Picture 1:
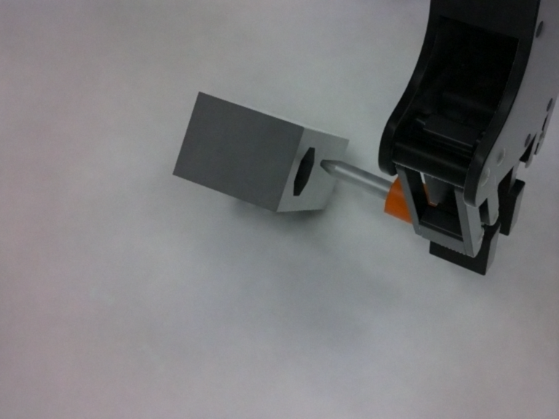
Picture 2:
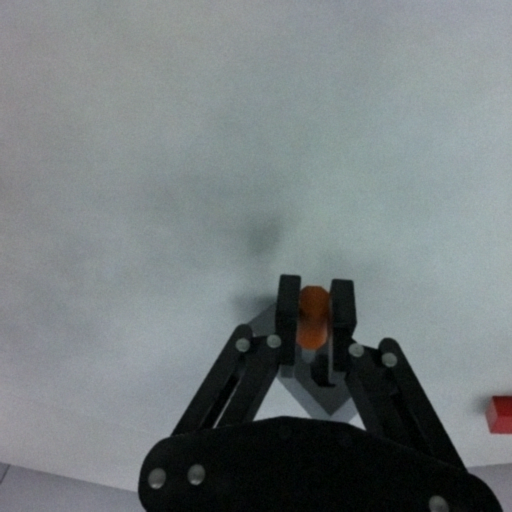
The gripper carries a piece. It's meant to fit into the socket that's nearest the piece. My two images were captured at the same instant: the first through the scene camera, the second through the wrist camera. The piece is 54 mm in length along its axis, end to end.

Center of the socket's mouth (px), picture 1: (304, 171)
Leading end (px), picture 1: (321, 162)
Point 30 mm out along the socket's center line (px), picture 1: (392, 203)
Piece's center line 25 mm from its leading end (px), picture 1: (390, 191)
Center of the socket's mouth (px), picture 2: (326, 370)
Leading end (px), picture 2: (307, 361)
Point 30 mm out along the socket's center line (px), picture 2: (325, 340)
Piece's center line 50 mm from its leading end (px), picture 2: (313, 305)
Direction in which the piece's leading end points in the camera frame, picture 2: [0.06, 0.65, 0.76]
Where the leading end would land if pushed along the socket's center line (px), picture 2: (307, 363)
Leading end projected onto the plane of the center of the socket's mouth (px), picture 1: (315, 160)

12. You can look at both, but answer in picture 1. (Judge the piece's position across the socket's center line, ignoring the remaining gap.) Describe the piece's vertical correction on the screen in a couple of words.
Move it down

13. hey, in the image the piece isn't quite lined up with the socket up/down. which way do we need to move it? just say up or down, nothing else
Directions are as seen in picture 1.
down

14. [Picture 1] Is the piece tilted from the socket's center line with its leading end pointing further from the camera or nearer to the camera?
Further

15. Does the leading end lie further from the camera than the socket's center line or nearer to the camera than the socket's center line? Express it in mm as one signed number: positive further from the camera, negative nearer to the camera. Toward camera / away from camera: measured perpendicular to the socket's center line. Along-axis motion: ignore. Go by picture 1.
+8.1

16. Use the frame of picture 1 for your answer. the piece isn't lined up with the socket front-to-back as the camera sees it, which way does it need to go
forward, toward the camera

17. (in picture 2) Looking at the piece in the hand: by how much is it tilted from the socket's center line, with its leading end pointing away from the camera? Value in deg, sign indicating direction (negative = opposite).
+1

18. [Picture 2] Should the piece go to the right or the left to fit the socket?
It should go to the right.

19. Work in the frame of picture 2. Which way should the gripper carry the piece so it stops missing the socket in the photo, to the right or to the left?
It should carry it to the right.
